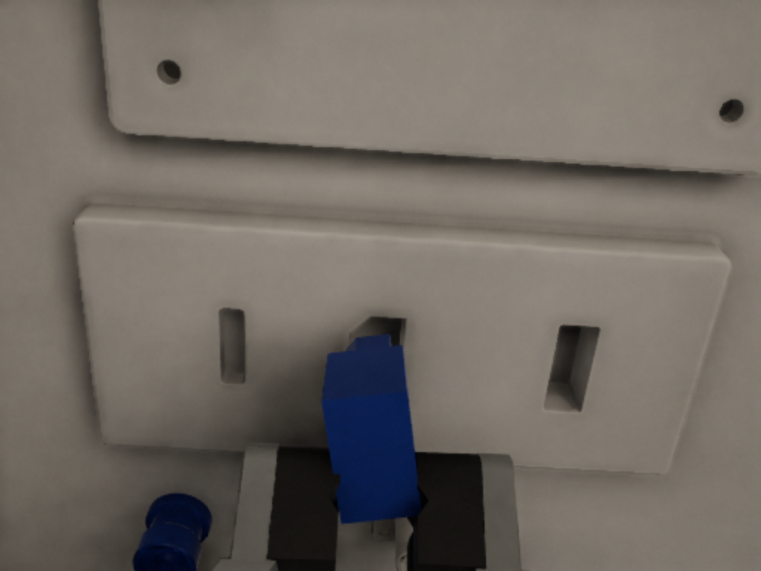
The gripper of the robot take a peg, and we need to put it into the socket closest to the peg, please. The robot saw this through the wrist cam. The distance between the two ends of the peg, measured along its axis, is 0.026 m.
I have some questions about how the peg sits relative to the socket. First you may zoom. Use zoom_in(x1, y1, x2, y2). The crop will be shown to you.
zoom_in(200, 241, 530, 571)
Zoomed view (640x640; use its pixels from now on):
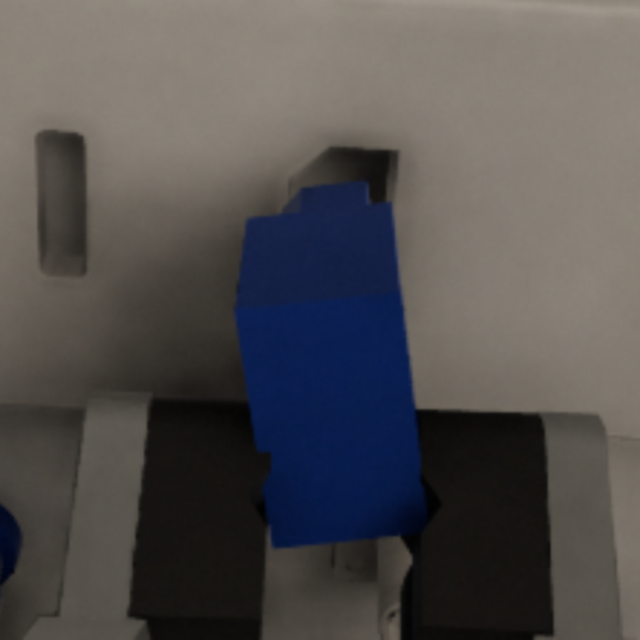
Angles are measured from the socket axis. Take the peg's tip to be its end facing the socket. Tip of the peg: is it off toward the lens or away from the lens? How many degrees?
Away from the lens, 8°
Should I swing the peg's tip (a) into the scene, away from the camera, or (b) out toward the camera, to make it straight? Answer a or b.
b
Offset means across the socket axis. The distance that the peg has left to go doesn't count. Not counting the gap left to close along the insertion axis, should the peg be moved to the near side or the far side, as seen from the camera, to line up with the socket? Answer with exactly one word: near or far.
far
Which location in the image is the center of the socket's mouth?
(339, 231)
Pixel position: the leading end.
(333, 267)
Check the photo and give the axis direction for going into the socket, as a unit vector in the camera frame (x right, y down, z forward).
[0.00, -0.46, 0.89]
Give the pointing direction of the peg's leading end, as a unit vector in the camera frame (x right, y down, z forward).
[-0.01, -0.33, 0.94]
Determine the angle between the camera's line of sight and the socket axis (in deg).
33
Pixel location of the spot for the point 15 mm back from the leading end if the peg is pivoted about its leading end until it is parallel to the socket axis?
(331, 369)
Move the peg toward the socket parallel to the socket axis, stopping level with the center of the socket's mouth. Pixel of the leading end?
(334, 212)
